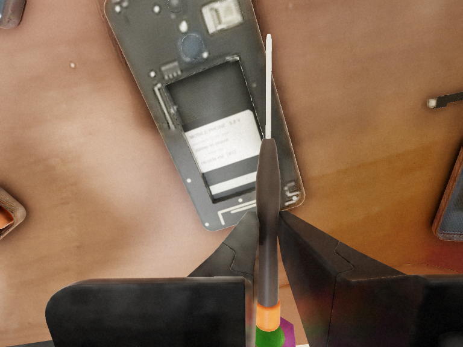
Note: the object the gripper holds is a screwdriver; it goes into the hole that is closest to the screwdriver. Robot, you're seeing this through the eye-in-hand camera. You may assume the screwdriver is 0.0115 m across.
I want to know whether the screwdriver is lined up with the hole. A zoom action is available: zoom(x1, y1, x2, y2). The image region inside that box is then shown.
zoom(170, 197, 320, 347)
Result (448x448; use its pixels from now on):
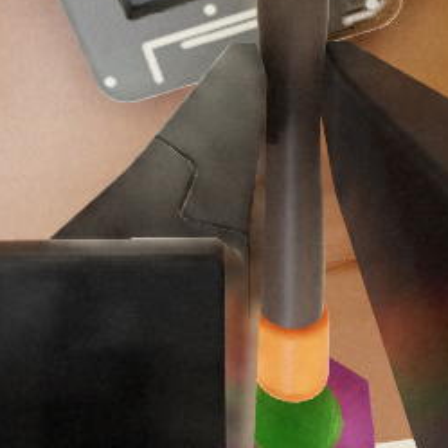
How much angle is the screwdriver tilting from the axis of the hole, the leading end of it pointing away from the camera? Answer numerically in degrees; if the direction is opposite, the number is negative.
-7.3
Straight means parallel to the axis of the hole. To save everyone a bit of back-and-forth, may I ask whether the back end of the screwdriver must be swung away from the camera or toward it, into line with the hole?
Toward
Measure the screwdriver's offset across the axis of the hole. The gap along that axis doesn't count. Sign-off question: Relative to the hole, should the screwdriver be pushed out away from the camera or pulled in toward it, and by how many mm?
In toward the camera, 4 mm
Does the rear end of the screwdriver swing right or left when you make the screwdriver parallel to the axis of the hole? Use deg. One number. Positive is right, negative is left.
+5.0
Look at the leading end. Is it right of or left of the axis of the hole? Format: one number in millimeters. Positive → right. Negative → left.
0
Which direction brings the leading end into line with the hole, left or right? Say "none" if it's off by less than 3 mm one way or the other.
none
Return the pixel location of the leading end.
(290, 376)
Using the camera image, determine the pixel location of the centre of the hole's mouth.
(289, 411)
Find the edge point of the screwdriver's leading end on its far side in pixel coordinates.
(293, 348)
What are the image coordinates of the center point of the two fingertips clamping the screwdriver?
(280, 76)
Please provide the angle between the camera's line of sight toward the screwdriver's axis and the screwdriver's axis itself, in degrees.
47.2
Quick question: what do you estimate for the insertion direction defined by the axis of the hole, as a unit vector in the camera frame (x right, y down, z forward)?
[-0.03, 0.94, 0.34]
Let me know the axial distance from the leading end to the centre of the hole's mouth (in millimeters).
2
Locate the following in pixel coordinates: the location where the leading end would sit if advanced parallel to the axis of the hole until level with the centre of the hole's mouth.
(289, 385)
